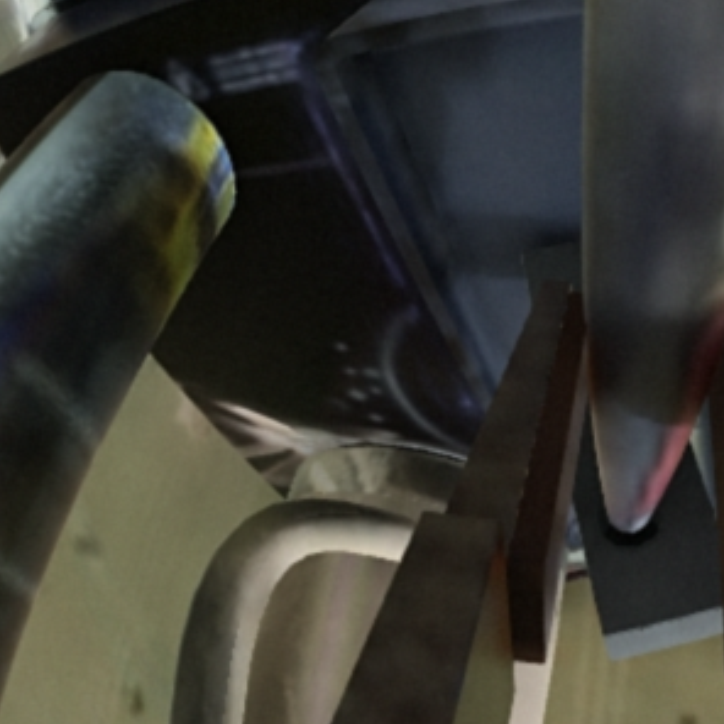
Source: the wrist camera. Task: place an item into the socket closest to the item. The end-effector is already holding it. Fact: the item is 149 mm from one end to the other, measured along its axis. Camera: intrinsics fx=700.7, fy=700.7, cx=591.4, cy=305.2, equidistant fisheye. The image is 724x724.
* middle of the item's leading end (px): (628, 512)
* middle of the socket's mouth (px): (629, 516)
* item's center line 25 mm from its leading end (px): (640, 438)
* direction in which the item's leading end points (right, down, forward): [-0.03, 0.69, 0.73]
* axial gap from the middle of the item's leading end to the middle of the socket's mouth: 3 mm
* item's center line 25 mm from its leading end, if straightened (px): (619, 441)
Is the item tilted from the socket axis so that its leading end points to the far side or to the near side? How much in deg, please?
0 deg
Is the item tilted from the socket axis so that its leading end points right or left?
left
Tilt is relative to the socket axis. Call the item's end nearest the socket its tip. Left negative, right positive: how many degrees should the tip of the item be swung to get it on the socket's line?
7°
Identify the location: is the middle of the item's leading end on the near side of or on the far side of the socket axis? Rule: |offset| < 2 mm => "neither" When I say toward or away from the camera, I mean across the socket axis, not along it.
neither
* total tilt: 7 deg
